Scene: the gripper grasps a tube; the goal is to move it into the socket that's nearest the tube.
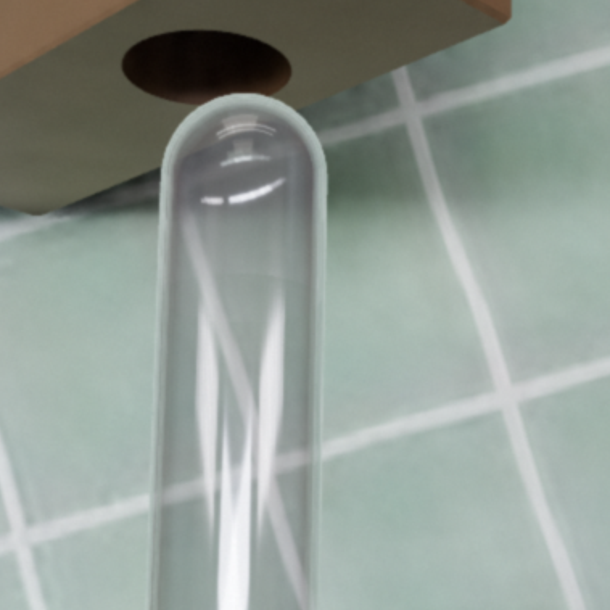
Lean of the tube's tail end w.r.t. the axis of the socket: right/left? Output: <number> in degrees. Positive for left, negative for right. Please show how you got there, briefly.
Leading end at (246, 101)
50 mm back along its center line: (234, 522)
If it were straight, that would be at (228, 523)
The difference has a component of 5.5 px right
At about 8.85 px/mm, that's 5.5 / 8.85 = 0.6 mm
Its tail end leans asin(0.6 / 50) = 1° that way, so its leading end points left
Answer: -1

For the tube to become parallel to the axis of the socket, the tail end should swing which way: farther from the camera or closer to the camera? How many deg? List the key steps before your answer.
If it were straight, the tube would be seen about 66° from end-on
It's seen about 65° from end-on
Its tail end leans 66 - 65 = 1° closer to the camera, so its leading end points farther from the camera
Answer: farther, 1°
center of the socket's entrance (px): (206, 70)
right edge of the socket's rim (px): (291, 73)
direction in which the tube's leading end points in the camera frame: [0.03, -0.99, 0.14]
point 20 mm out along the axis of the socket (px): (199, 234)
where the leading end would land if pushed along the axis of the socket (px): (247, 71)
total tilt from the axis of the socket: 2°
